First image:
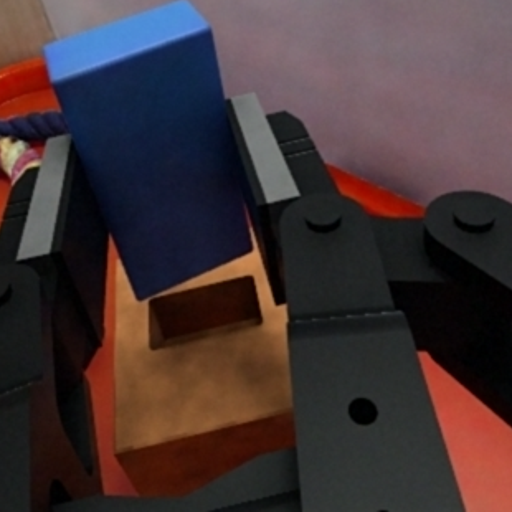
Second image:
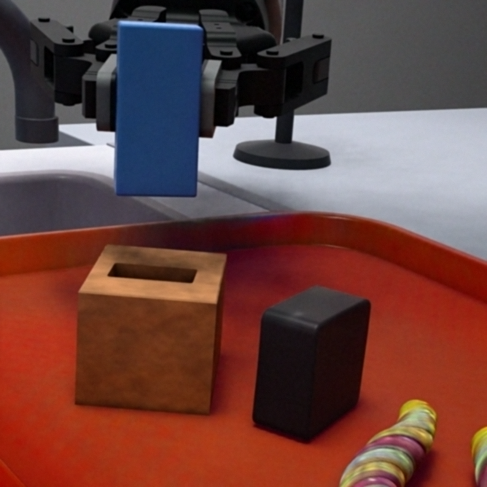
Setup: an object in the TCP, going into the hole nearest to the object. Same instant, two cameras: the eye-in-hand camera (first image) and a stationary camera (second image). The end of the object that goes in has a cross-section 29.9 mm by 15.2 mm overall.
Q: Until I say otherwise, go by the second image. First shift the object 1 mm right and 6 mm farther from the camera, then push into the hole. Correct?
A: Not yet. That move goes the wrong way. Twist the object 14° clockwise, as seen from its top. Move the object 1 mm right and 6 mm closer to the camera. Then slide it straight in.
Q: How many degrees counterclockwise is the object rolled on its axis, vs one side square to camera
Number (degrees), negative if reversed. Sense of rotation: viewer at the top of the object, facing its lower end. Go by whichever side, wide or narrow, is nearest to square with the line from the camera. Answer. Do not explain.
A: 7
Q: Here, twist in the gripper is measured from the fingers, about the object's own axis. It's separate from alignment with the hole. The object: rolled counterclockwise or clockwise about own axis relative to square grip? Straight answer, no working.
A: counterclockwise
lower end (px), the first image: (188, 256)
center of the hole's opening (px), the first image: (203, 311)
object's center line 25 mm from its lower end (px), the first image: (164, 180)
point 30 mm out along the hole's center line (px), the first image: (180, 238)
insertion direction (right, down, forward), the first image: [0.18, 0.80, 0.58]
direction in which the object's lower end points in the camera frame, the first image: [0.17, 0.80, 0.57]
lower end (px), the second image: (154, 192)
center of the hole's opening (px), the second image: (153, 272)
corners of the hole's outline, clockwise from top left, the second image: (114, 262), (197, 269), (193, 283), (106, 276)
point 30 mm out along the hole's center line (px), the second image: (156, 194)
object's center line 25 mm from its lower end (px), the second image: (157, 125)
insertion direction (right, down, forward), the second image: [-0.07, 0.96, 0.28]
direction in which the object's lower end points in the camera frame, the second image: [-0.07, 0.96, 0.28]
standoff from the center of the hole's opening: 29 mm
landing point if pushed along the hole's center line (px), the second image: (151, 268)
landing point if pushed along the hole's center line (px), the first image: (210, 326)
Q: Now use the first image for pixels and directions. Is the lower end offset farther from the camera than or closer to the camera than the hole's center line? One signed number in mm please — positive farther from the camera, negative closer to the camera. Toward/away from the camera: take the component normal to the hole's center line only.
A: -6
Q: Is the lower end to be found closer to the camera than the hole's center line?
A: yes
